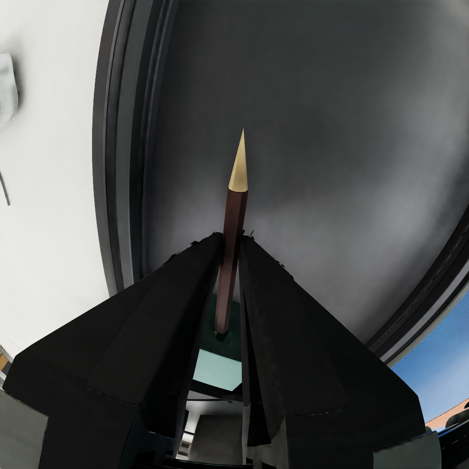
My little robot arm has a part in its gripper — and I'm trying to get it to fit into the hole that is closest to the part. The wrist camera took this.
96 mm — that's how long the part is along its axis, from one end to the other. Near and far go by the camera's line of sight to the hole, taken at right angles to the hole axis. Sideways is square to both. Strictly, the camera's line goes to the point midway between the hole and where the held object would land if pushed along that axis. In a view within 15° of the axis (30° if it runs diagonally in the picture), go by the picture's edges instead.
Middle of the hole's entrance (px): [224, 335]
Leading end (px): [220, 328]
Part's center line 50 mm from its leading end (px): [231, 252]
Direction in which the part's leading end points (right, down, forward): [-0.11, 0.84, 0.53]
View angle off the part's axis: 36 degrees
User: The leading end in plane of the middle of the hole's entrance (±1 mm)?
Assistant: Yes
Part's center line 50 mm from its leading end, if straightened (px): [257, 261]
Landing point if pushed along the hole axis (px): [220, 329]
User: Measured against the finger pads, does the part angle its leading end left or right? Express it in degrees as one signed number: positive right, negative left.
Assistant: -2
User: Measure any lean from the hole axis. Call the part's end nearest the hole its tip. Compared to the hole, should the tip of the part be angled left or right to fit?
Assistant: Left.
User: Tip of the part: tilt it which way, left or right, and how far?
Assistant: 12° to the left
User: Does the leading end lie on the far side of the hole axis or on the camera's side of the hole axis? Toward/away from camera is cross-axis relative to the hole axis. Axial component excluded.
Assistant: Far side
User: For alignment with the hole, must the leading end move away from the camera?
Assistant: No
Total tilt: 12 degrees
